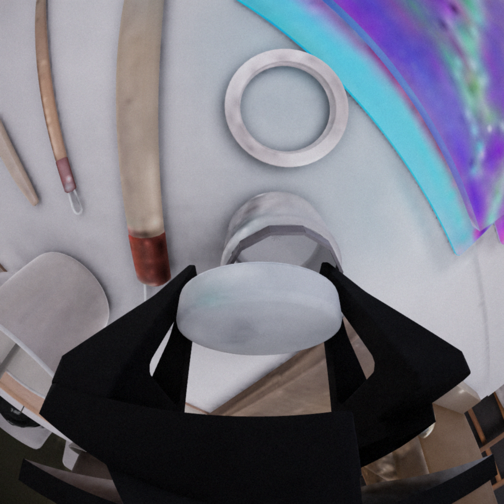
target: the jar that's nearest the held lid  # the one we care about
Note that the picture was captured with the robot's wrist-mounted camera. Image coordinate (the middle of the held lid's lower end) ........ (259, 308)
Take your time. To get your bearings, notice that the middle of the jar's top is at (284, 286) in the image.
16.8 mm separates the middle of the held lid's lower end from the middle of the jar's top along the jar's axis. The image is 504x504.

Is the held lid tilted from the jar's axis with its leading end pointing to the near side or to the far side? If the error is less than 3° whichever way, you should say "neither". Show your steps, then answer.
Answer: If it were straight, the held lid would be seen about 42° from end-on
It's seen about 64° from end-on
Its tail end leans 64 - 42 = 22° to the far side, so its leading end points to the near side
Final answer: Near side
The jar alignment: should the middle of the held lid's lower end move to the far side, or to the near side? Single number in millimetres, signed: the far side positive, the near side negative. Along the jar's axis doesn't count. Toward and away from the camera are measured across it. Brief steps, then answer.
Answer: Leading end at (259, 308), jar at (284, 286)
Gap along the axis ≈ 16.8 mm
Pushed straight on, it lands at (258, 283)
Its miss has a component of 6.0 px to the near side
Scale that way ≈ 1.81 px/mm
Offset = 6.0 / 1.81 = 3.3 mm
Final answer: 3.3
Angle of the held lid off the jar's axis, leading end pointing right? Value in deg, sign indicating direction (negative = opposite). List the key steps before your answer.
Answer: Leading end at (259, 308)
10 mm back along its center line: (259, 333)
If it were straight, that would be at (259, 327)
The difference has a component of 1.4 px left
At about 2.78 px/mm, that's 1.4 / 2.78 = 0.5 mm
Its tail end leans asin(0.5 / 10) = 3° that way, so its leading end points right
Final answer: 3
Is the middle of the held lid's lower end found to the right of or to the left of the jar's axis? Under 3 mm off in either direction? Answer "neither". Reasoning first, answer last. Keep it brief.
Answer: Leading end at (259, 308), jar at (284, 286)
Gap along the axis ≈ 16.8 mm
Pushed straight on, it lands at (258, 283)
Its miss has a component of 25.4 px left
Scale that way ≈ 2.27 px/mm
Offset = 25.4 / 2.27 = 11.2 mm
Final answer: Left
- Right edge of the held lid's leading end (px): (337, 303)
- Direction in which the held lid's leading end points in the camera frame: [0.01, -0.78, 0.63]
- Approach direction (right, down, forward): [0.01, -0.49, 0.87]
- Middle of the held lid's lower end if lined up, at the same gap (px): (288, 312)
